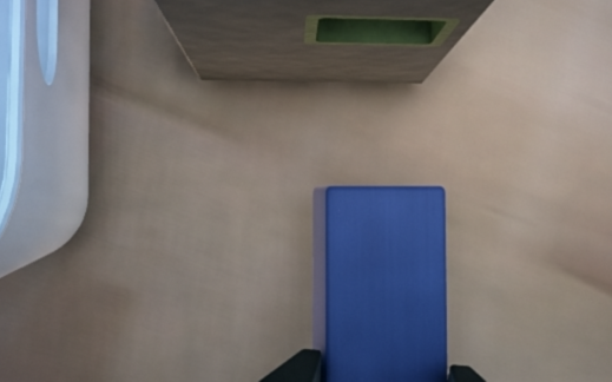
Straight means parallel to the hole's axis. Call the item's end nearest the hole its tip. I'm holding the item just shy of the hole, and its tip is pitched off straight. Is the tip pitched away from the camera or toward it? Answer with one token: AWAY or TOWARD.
TOWARD
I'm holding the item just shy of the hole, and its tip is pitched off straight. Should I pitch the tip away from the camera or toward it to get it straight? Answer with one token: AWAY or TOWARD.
AWAY
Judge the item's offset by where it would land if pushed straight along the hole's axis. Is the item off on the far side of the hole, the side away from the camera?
Yes
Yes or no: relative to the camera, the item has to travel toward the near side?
Yes
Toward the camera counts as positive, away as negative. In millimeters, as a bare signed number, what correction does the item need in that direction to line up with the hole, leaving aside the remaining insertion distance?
4
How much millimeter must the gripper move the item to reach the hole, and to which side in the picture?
1 mm to the right
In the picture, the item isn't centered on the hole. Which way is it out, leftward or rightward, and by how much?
Leftward, 1 mm
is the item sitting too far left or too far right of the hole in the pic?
too far left
